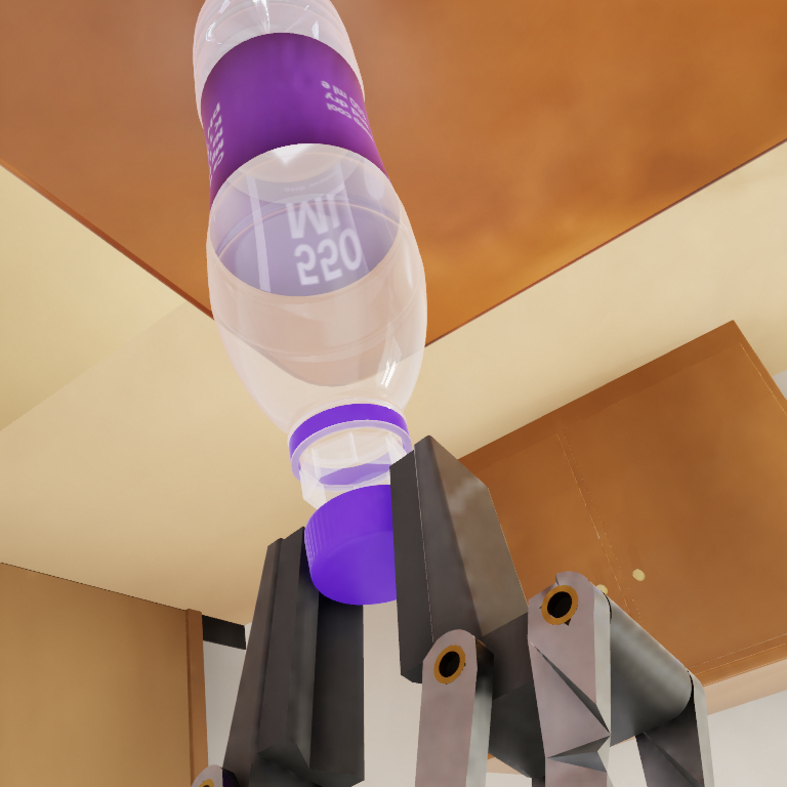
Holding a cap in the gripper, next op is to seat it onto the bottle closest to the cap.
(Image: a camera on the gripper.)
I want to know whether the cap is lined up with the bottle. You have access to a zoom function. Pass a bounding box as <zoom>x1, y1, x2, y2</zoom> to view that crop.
<zoom>270, 430, 470, 630</zoom>
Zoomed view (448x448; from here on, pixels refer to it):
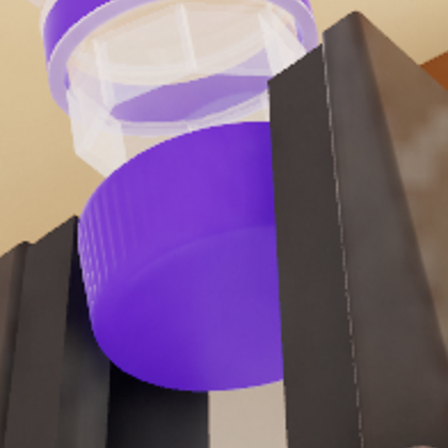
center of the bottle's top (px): (198, 131)
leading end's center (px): (230, 217)
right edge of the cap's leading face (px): (379, 187)
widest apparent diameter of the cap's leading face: 306 px
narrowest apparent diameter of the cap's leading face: 178 px
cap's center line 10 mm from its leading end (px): (245, 297)
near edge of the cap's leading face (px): (212, 124)
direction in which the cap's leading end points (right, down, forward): [-0.18, -0.69, 0.70]
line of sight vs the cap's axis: 55 degrees

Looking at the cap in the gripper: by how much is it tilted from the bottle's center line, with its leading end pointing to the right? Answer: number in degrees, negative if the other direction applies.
1

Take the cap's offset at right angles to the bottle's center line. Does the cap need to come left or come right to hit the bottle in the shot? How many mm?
Left, 2 mm

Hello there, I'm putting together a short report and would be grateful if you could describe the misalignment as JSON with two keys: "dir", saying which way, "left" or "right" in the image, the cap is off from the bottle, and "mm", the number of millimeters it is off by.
{"dir": "right", "mm": 2}

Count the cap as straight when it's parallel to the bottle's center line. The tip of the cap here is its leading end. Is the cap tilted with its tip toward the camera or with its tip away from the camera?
It's tilted 9° with its tip away from the camera.

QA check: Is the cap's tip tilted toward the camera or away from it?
The tip is tilted 9° away from the camera.
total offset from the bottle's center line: 2 mm
